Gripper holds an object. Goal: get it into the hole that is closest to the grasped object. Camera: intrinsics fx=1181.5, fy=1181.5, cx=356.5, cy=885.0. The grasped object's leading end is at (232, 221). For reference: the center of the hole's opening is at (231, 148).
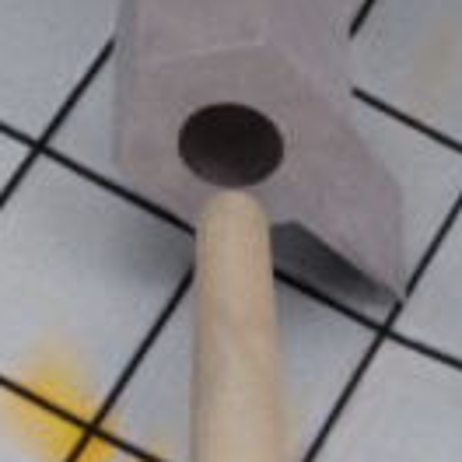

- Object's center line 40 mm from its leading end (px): (234, 393)
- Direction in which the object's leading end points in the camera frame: [-0.05, -0.90, 0.44]
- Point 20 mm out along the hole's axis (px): (232, 251)
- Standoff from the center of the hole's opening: 12.6 mm
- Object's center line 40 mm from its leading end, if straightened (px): (235, 436)
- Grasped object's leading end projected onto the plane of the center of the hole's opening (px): (231, 157)
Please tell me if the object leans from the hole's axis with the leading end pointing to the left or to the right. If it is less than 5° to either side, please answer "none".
none
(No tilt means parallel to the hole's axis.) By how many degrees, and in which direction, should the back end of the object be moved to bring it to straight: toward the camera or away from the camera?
14°, away from the camera
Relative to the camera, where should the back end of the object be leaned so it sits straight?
Away from the camera
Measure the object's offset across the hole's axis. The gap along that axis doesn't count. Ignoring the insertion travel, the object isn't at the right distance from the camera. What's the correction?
Bring it closer to the camera.
